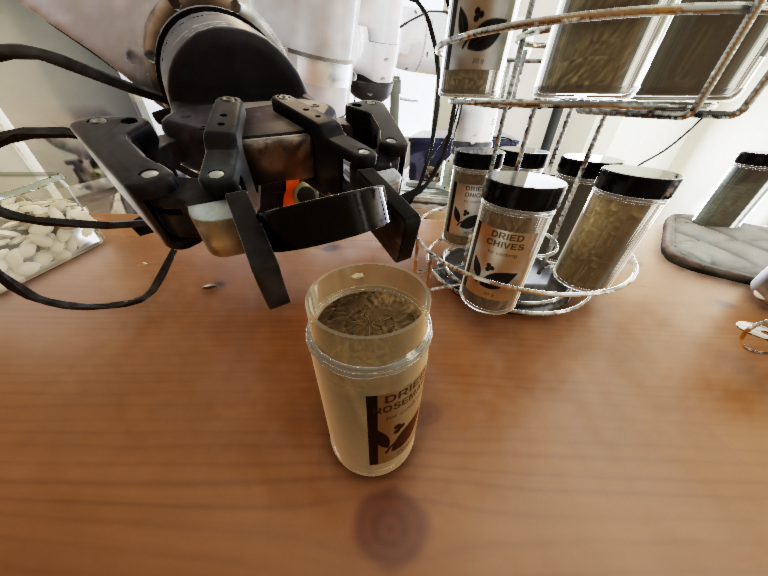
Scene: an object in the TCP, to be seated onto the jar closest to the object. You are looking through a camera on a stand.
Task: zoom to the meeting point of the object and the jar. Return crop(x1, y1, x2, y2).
crop(230, 110, 500, 380)
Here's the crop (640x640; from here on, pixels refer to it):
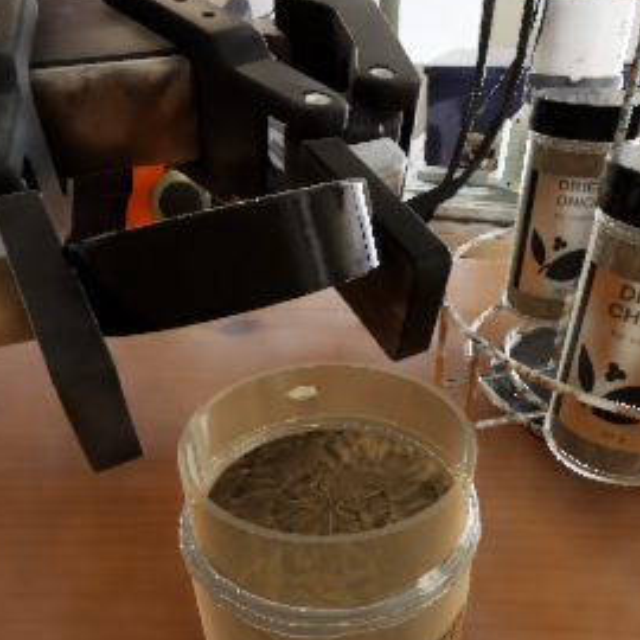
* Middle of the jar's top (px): (329,434)
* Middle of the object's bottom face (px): (240,293)
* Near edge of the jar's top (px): (347,543)
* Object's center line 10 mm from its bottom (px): (221,227)
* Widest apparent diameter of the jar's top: 300 px
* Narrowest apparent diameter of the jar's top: 181 px
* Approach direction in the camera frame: [-0.01, 0.82, 0.58]
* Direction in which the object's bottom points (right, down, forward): [0.21, 0.91, 0.35]
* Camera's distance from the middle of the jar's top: 8.3 cm
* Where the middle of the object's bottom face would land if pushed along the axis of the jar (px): (248,356)
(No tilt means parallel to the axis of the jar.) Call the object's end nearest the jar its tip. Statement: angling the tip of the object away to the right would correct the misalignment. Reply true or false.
false
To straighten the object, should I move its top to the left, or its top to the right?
Top to the right
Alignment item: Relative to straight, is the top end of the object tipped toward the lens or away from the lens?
The top end is tipped 16° away from the lens.
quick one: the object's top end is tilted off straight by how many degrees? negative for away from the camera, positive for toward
-16°
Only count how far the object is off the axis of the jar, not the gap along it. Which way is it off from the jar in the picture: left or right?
Left
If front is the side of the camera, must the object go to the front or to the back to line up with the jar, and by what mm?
To the front, 23.5 mm.
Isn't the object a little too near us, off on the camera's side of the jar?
No
